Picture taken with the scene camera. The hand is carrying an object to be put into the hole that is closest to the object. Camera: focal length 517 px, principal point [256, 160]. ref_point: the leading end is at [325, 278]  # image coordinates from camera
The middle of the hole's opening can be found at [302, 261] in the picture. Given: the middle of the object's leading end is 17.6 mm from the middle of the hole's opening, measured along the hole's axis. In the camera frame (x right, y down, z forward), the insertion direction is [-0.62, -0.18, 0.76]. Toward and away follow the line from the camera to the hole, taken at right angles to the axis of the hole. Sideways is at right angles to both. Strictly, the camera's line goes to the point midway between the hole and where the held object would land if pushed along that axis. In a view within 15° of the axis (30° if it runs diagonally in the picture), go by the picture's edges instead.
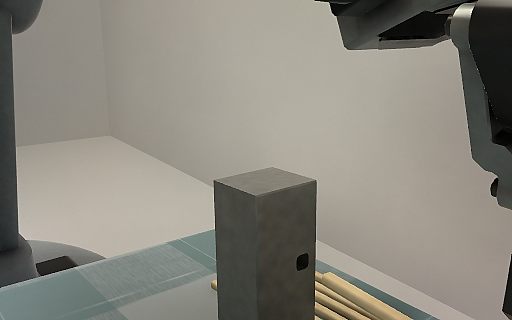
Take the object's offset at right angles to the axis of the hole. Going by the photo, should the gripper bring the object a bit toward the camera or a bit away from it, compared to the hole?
A bit away from the camera, 2 mm.

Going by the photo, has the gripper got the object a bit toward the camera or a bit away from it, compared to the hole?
A bit toward the camera, 2 mm.

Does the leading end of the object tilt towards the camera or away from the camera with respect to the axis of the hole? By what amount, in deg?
0°
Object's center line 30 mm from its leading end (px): [377, 308]
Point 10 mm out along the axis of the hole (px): [317, 269]
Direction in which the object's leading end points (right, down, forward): [-0.59, -0.24, 0.77]
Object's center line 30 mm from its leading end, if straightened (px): [379, 304]
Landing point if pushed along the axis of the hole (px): [298, 264]
